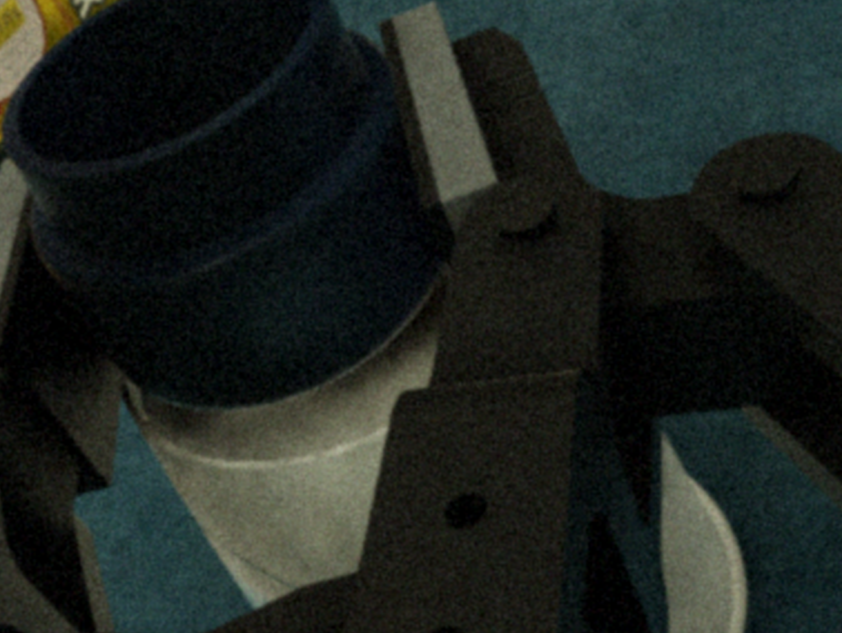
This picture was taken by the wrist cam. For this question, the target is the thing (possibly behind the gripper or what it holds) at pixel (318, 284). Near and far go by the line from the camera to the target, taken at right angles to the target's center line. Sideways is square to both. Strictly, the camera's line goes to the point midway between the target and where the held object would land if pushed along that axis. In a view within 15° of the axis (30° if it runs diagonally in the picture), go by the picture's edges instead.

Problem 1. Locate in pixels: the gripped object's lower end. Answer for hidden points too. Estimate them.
(280, 274)
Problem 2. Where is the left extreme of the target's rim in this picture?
(126, 391)
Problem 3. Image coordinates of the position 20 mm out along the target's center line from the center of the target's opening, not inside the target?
(245, 156)
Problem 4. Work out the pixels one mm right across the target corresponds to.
8.5
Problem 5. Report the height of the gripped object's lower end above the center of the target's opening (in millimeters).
6 mm
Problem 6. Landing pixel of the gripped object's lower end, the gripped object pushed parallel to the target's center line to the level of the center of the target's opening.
(301, 309)
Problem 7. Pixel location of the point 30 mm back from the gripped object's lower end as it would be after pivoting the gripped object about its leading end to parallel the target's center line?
(157, 63)
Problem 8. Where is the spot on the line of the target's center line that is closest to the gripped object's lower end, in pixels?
(297, 248)
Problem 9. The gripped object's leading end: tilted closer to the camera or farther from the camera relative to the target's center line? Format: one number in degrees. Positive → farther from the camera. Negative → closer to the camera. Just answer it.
1
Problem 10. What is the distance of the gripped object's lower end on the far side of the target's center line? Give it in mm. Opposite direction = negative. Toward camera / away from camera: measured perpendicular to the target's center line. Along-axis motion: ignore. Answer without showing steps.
-3
